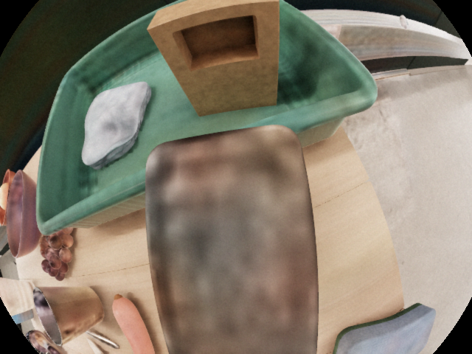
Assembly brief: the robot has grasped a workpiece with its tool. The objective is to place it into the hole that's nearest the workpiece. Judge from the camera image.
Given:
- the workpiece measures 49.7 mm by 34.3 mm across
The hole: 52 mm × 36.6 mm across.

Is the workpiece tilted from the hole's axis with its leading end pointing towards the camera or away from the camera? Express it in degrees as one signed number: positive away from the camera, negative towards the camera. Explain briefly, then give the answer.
If it were straight, the workpiece would be seen about 66° from end-on
It's seen about 66° from end-on
Its rear end leans 66 - 66 = 0°
Answer: 0
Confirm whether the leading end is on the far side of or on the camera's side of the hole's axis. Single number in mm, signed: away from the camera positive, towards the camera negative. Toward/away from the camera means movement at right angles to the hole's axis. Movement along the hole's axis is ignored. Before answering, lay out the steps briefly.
Leading end at [225, 150], hole at [218, 44]
Gap along the axis ≈ 80.1 mm
Pushed straight in, it lands at [219, 38]
Its miss has a component of 5.3 px towards the camera
Scale that way ≈ 1.21 px/mm
Offset = 5.3 / 1.21 = 4.4 mm
Answer: -4.4
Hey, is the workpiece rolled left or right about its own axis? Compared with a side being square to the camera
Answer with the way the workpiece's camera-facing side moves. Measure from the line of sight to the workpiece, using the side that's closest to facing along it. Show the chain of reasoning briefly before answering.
Across its leading end, its midline runs from [173, 158] to [280, 143]
Square to the camera, that would run from [171, 156] to [279, 146]
So it's rolled about 8° left
Answer: left
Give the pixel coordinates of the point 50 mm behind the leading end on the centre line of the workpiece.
[238, 282]
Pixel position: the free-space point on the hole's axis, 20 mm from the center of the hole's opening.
[219, 61]
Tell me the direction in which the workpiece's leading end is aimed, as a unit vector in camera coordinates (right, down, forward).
[-0.10, -0.96, 0.26]
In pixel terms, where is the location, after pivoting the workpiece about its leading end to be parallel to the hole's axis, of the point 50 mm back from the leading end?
[235, 283]
